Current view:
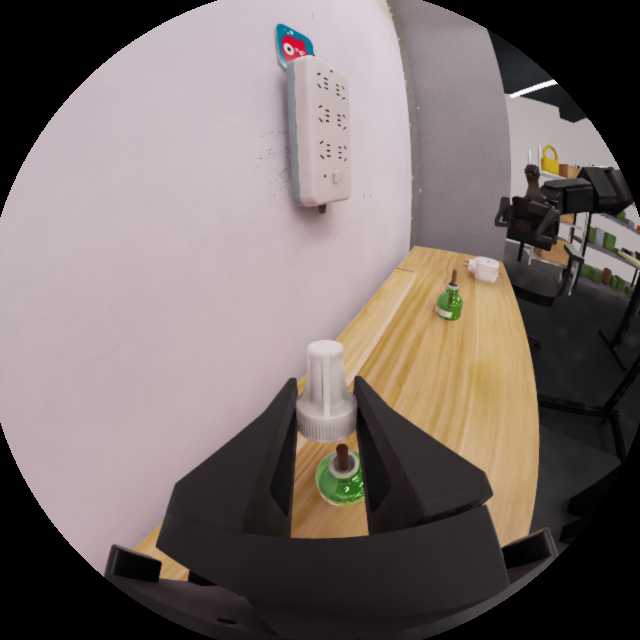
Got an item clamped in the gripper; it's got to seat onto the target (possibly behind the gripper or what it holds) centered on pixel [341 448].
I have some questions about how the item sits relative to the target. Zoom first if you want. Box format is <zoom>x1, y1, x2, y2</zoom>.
<zoom>280, 350, 410, 480</zoom>
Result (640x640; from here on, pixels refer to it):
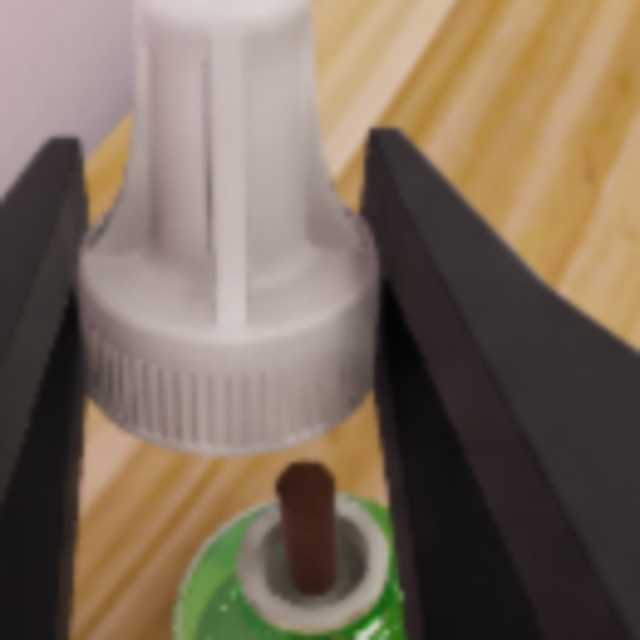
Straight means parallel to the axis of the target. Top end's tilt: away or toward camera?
away
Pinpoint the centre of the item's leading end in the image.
(229, 360)
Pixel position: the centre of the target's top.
(305, 484)
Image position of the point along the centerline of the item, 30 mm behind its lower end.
(225, 93)
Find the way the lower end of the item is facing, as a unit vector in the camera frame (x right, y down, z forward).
[0.03, 0.97, 0.22]
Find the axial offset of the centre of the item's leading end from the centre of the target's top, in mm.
31 mm
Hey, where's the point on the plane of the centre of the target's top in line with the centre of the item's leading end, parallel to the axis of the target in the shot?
(253, 486)
